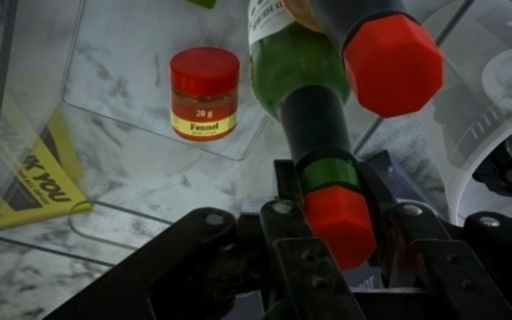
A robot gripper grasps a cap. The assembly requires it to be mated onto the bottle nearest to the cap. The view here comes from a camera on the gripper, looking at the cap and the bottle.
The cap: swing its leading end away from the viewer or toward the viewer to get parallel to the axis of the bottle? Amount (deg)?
Toward, 3.2°
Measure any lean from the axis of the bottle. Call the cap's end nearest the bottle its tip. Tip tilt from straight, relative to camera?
3.2° away from the camera.
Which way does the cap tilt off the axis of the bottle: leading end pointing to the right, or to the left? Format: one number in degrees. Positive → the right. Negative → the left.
0.5
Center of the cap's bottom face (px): [330, 214]
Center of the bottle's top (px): [333, 203]
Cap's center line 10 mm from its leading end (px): [335, 237]
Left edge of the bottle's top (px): [303, 210]
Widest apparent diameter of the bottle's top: 61 px
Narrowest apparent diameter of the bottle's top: 42 px
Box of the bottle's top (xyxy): [302, 181, 363, 224]
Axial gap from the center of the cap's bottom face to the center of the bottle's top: 4.1 mm
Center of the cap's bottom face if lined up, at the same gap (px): [335, 212]
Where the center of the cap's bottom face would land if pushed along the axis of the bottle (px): [328, 205]
